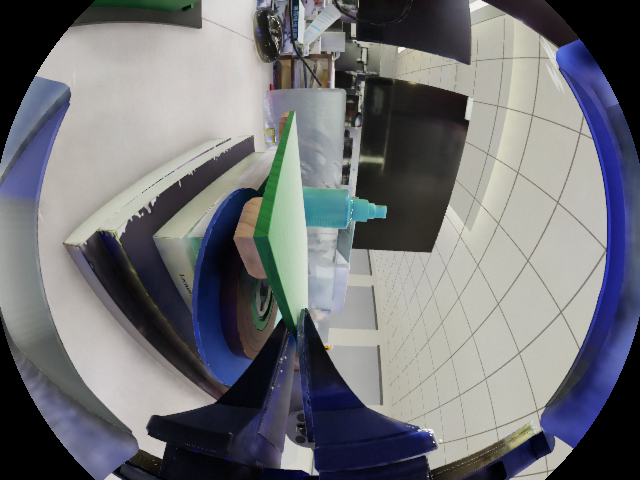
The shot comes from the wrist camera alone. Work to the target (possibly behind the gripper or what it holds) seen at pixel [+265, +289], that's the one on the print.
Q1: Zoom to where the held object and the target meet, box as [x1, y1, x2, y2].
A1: [70, 90, 460, 480]
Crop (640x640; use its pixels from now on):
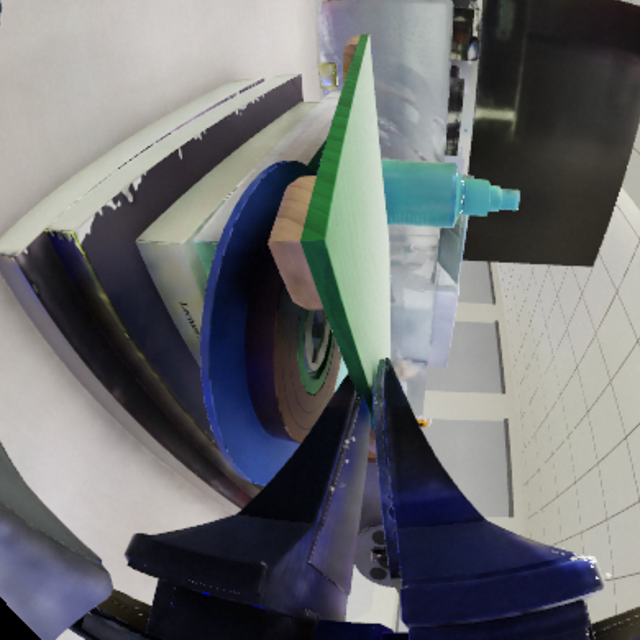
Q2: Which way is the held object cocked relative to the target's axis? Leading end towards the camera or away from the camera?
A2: towards
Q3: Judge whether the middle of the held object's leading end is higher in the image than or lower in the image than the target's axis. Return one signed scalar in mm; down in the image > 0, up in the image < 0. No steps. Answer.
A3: -34
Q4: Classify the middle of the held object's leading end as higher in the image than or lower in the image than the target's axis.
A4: higher
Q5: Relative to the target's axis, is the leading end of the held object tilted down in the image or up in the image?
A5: down
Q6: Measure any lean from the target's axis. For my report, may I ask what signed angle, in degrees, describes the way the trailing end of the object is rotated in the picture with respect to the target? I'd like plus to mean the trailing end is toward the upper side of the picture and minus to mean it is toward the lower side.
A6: +7°
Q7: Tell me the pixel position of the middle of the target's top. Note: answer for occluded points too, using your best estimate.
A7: [320, 327]
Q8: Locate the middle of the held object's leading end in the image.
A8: [352, 244]
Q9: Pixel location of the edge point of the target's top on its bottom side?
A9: [316, 436]
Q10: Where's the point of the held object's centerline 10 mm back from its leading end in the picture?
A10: [377, 243]
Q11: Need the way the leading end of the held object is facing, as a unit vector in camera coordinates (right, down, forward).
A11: [-1.00, 0.06, -0.01]
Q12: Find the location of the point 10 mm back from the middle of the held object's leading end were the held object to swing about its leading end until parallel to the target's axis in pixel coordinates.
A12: [377, 246]
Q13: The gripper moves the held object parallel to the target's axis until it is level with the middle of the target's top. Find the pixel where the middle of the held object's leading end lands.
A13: [324, 242]
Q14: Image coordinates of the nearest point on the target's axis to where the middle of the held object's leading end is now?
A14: [347, 330]
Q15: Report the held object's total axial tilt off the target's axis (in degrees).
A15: 8
